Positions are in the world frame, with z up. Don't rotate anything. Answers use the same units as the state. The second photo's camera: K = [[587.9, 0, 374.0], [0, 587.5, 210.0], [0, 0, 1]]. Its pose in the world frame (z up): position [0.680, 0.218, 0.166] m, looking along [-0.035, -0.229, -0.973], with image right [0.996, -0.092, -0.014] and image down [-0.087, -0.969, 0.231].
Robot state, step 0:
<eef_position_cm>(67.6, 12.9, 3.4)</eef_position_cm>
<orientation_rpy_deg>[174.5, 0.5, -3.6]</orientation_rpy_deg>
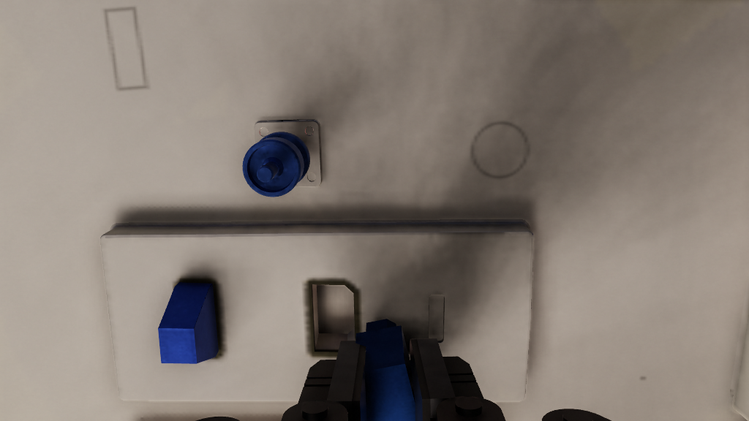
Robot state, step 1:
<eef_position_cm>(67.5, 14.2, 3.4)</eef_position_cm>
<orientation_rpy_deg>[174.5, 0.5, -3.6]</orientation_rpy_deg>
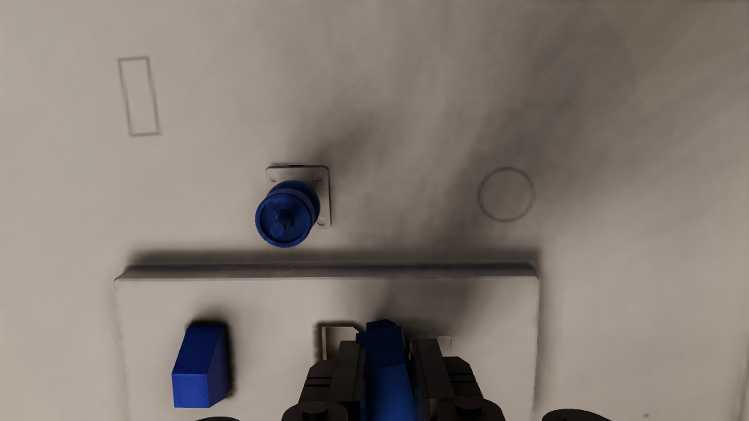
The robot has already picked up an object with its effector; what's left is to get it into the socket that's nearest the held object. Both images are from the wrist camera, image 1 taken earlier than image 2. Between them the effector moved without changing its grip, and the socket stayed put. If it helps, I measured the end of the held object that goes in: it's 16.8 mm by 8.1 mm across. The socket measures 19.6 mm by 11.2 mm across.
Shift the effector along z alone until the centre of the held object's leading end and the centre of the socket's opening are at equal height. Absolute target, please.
(67.5, 14.2, 3.2)

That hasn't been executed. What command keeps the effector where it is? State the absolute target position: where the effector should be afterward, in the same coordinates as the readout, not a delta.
(67.5, 14.2, 3.4)
